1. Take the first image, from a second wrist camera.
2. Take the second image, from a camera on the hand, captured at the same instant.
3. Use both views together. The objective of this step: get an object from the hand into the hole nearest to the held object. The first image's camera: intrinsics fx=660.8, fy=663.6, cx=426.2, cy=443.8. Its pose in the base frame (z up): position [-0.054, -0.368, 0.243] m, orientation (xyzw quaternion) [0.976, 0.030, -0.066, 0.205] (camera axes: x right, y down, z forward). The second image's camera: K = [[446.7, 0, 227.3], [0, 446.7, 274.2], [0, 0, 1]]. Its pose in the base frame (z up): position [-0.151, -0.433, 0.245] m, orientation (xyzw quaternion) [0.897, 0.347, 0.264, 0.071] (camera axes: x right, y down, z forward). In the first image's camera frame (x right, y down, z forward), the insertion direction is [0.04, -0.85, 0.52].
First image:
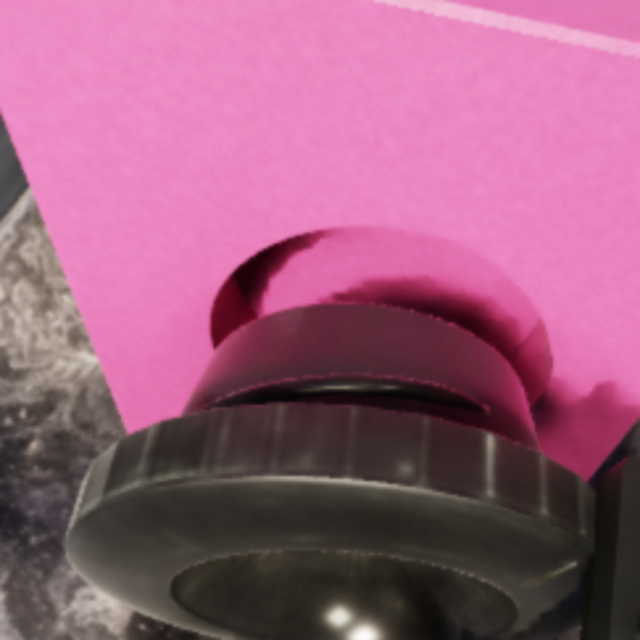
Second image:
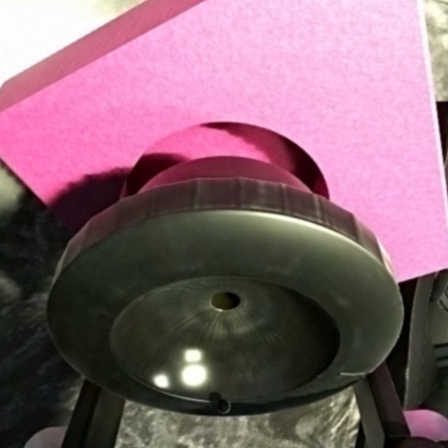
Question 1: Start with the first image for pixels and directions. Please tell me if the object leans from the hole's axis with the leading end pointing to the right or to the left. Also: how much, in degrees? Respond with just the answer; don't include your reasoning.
0 degrees

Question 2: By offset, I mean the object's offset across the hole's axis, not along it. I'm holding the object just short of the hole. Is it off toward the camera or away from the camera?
It's off toward the camera.

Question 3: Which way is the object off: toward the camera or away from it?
Toward the camera, 2 mm.

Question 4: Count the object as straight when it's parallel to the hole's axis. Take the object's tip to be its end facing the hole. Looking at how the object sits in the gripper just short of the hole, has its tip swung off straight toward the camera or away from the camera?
Its tip has swung 2° toward the camera.

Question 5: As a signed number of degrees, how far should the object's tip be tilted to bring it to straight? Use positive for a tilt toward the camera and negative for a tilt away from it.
-2°

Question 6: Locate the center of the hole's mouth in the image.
(384,363)

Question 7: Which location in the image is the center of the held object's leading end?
(367,407)

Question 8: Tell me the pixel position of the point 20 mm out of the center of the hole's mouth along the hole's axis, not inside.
(376,441)

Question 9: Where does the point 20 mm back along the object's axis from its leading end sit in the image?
(358,495)

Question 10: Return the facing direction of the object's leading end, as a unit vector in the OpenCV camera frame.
[0.04, -0.87, 0.50]

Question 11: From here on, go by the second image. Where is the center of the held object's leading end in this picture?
(225,239)

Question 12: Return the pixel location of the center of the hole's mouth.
(222,220)

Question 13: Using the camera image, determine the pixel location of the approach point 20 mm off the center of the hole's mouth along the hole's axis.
(224,261)

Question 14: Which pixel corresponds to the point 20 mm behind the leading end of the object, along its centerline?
(225,287)

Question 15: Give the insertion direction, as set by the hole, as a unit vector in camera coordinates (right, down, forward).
[-0.03, -0.73, 0.68]

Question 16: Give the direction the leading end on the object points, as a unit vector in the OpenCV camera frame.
[-0.01, -0.75, 0.67]

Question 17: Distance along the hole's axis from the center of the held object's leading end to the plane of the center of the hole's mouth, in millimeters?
13 mm

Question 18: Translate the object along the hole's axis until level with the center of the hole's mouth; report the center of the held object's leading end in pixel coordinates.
(224,213)

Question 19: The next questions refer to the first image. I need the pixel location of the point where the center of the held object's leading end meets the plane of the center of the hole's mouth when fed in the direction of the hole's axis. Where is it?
(373,356)
